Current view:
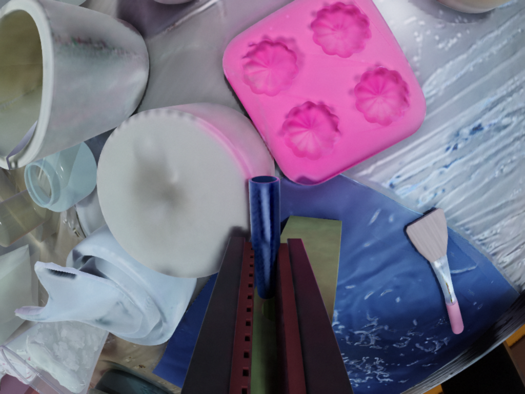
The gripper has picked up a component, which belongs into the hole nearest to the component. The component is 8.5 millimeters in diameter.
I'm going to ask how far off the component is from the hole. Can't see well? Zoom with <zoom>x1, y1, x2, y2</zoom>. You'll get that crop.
<zoom>180, 210, 320, 350</zoom>
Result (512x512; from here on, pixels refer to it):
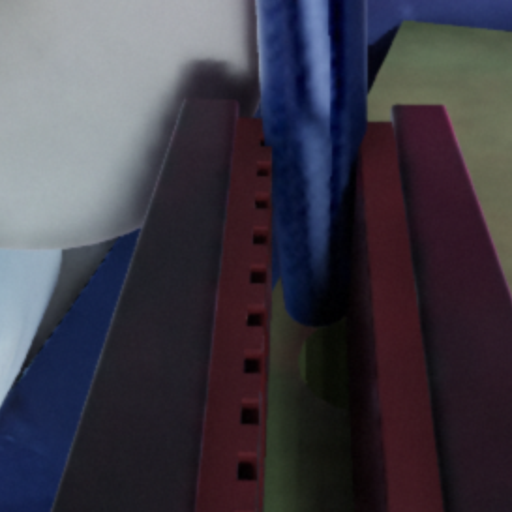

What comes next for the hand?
Swing the component's back end 3° toward the camera, pivoting on its leading end. Move the component 4.7 mm right and 1.9 mm toward the camera. Then guide it straight in.

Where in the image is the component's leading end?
(319, 312)

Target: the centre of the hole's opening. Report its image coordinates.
(369, 360)

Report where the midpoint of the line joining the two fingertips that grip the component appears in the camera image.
(311, 231)

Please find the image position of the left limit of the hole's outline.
(297, 360)

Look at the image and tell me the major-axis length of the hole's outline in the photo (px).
141 px

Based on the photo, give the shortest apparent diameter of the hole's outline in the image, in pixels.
98 px

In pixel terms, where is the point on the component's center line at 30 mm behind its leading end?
(311, 13)

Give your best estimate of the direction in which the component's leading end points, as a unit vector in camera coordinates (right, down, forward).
[0.03, 0.94, 0.33]

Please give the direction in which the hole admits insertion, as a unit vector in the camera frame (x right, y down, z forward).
[0.02, 0.93, 0.37]

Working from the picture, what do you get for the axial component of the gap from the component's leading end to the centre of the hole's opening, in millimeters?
4.5 mm

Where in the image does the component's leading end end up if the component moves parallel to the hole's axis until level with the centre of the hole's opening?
(319, 346)
